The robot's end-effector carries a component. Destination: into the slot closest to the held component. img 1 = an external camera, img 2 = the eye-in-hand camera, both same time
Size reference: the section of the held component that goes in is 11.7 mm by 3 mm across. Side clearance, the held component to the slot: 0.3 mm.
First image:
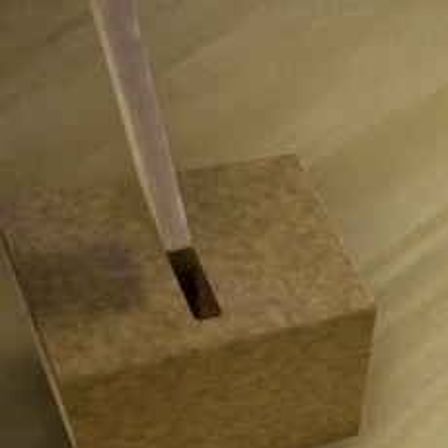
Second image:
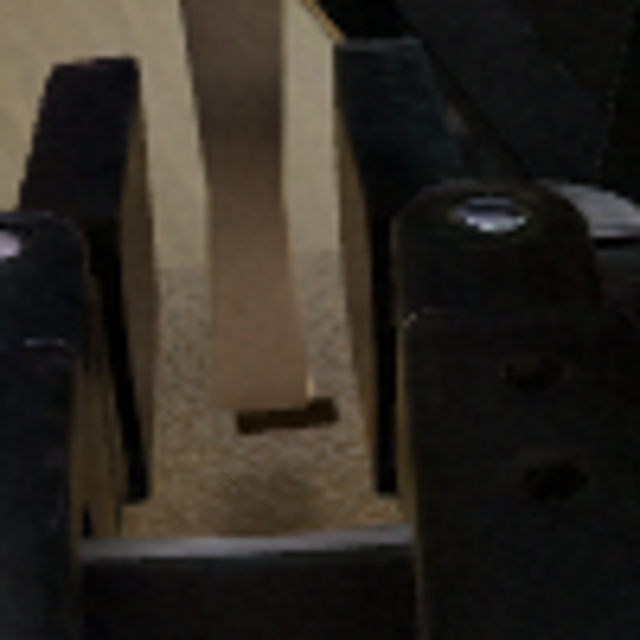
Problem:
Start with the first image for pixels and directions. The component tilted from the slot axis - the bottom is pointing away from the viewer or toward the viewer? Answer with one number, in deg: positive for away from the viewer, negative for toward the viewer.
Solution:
+1
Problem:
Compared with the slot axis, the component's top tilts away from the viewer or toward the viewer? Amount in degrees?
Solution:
1° toward
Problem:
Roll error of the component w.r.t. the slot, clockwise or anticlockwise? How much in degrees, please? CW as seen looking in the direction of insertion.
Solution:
1° clockwise
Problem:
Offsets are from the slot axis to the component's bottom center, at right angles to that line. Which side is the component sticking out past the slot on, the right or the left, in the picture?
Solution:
left
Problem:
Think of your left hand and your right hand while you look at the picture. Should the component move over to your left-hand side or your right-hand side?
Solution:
It should move over to the right-hand side.
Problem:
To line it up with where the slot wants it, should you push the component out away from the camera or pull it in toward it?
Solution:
Pull in
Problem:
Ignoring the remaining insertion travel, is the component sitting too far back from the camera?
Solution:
Yes.
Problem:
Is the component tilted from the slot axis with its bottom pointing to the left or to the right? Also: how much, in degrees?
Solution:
5° right
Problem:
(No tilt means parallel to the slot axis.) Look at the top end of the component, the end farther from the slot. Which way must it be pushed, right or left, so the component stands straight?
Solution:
Right
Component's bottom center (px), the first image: [168, 223]
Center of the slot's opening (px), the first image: [193, 283]
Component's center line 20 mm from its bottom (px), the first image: [137, 103]
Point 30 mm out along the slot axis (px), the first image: [177, 111]
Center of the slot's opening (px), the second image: [285, 416]
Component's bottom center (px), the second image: [261, 400]
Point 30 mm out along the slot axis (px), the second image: [280, 305]
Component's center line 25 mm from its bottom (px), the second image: [255, 323]
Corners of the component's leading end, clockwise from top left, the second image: [213, 392], [306, 384], [308, 409], [215, 416]
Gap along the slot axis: 9.1 mm
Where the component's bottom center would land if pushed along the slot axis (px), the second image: [263, 431]
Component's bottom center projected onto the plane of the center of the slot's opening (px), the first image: [174, 269]
